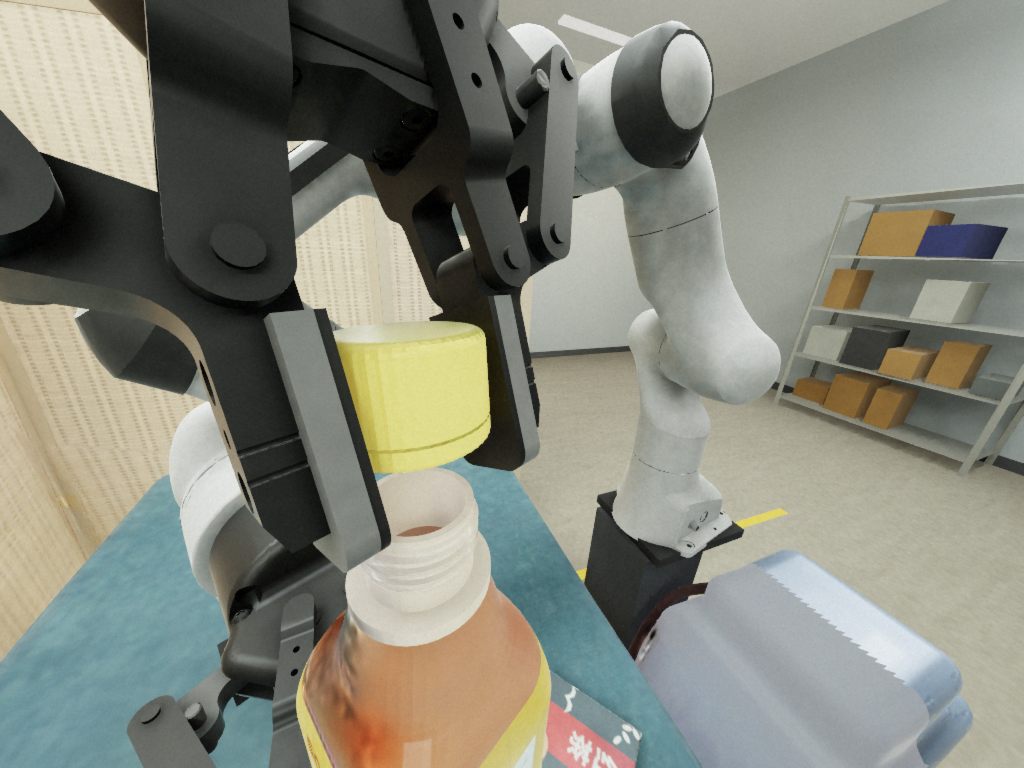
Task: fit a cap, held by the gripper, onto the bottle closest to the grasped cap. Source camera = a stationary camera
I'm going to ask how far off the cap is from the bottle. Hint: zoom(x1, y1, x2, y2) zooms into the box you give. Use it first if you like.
zoom(190, 240, 500, 550)
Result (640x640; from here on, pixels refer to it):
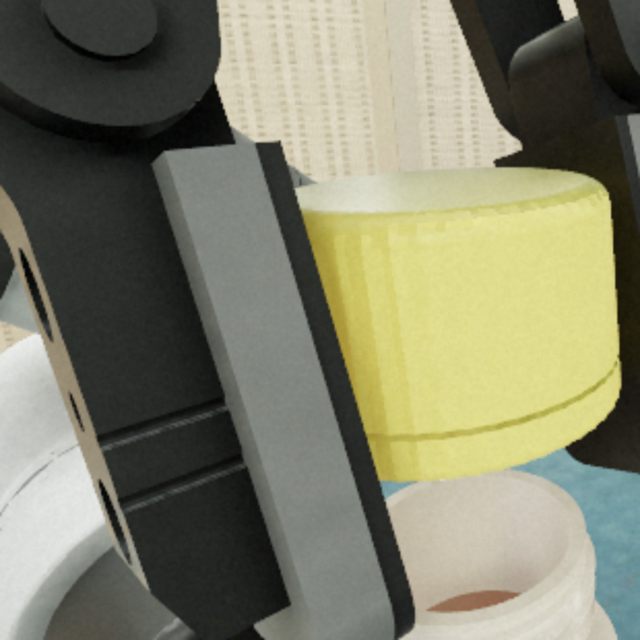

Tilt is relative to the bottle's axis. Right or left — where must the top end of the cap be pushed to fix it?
It must be pushed to the right.

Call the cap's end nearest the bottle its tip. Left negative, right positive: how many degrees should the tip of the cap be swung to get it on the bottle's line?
-3°

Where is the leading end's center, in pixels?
(465, 401)

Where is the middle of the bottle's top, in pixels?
(470, 534)

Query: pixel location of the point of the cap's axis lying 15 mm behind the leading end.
(447, 254)

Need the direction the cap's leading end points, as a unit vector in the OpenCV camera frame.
[0.02, 0.95, 0.30]

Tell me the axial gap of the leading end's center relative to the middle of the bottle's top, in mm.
16.4

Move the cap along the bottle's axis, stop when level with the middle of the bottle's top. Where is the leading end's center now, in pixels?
(473, 535)
